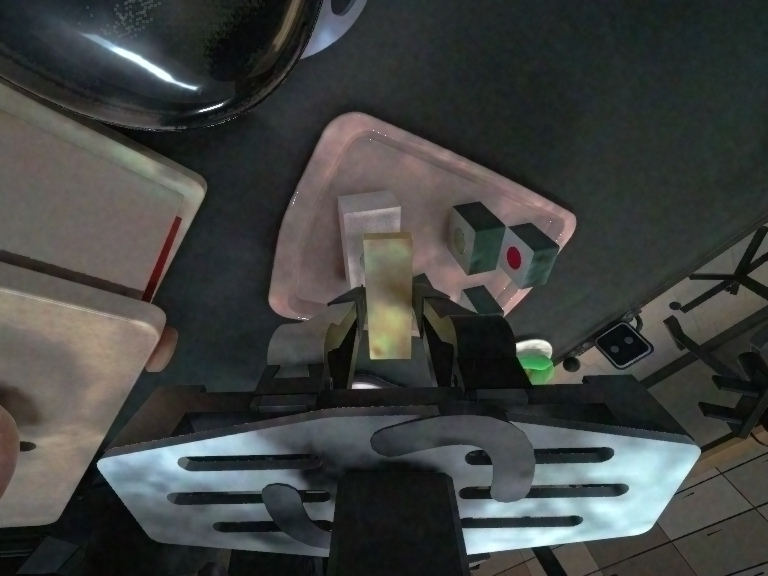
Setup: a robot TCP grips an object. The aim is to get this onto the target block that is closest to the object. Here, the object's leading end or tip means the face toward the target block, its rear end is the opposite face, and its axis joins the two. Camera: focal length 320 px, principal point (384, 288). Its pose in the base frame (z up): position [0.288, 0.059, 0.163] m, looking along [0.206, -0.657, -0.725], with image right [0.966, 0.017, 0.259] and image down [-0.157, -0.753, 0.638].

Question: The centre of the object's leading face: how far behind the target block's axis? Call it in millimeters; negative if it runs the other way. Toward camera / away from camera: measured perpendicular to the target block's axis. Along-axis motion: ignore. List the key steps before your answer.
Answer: Leading end at (389, 296), target block at (374, 260)
Gap along the axis ≈ 35.9 mm
Pushed straight on, it lands at (374, 259)
Its miss has a component of 0.3 px toward the viewer
Scale that way ≈ 1.22 px/mm
Offset = 0.3 / 1.22 = 0.2 mm
So: -0.2
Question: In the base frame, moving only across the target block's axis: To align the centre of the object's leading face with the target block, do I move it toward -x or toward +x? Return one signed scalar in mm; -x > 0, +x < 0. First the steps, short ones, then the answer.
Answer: Move to the right ≈ 0.1 mm, along [0.95, 0.31, 0.00]
Move away from the viewer ≈ 0.3 mm, along [0.31, -0.95, 0.00]
x: 0.1 × 0.95 + 0.3 × 0.31 = 0.2 mm
So: -0.2
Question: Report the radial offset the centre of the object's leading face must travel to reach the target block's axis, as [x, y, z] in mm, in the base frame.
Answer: [0.2, -0.2, 0.0]
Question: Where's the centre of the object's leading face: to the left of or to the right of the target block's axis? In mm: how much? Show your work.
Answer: Leading end at (389, 296), target block at (374, 260)
Gap along the axis ≈ 35.9 mm
Pushed straight on, it lands at (374, 259)
Its miss has a component of 0.2 px to the left
Scale that way ≈ 1.55 px/mm
Offset = 0.2 / 1.55 = 0.1 mm
So: 0.1 mm left
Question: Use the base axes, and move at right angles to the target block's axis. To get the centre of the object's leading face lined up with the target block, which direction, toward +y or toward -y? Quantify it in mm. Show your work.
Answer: Move to the right ≈ 0.1 mm, along [0.95, 0.31, 0.00]
Move away from the viewer ≈ 0.3 mm, along [0.31, -0.95, 0.00]
y: 0.1 × 0.31 + 0.3 × -0.95 = -0.3 mm
So: 0.3 mm -y
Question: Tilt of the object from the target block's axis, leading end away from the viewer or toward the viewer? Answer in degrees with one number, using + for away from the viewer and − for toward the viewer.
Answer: 17
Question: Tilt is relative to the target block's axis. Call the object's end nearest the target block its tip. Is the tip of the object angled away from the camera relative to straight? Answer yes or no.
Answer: yes
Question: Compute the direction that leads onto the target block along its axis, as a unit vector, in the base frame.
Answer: [0.00, 0.00, -1.00]
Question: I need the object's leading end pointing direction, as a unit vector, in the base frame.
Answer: [0.26, -0.22, -0.94]
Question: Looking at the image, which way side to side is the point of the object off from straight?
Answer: Right
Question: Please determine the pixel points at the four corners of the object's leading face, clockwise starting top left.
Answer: (363, 233), (411, 231), (410, 348), (370, 349)
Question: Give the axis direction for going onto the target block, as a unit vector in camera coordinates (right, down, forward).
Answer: [-0.26, -0.64, 0.72]
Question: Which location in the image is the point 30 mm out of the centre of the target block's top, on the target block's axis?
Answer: (386, 289)
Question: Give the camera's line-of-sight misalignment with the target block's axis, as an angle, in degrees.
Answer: 38
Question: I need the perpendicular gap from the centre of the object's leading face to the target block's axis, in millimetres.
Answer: 0.3
